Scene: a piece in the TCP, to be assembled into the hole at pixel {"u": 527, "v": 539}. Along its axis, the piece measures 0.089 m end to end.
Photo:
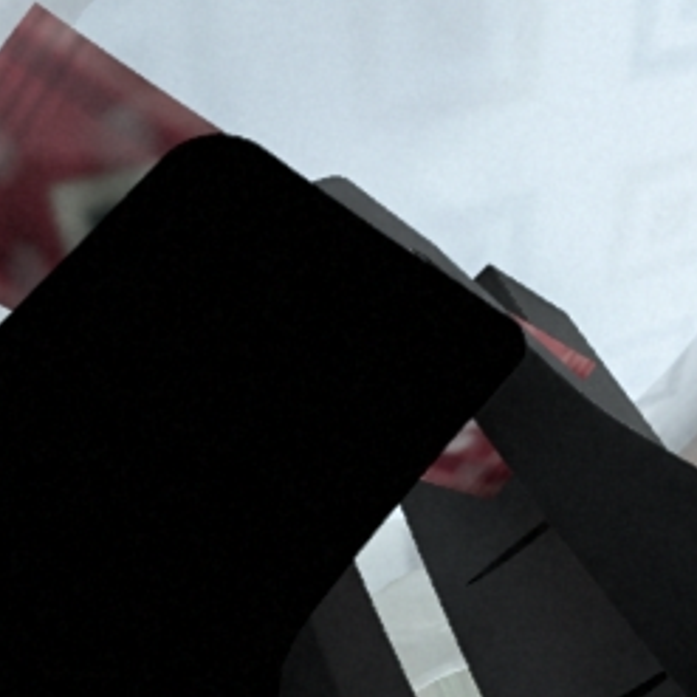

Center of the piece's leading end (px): (544, 434)
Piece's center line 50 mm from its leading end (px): (272, 311)
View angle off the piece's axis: 38°
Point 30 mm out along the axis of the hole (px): (386, 509)
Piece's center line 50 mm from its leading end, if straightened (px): (273, 316)
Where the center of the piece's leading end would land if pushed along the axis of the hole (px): (561, 440)

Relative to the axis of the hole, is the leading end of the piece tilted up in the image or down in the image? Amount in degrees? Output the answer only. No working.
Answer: Down, 1°

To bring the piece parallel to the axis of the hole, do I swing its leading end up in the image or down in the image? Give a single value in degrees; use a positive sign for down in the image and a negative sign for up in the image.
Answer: -1

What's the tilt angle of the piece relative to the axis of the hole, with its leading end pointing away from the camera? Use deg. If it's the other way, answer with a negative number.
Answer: -1
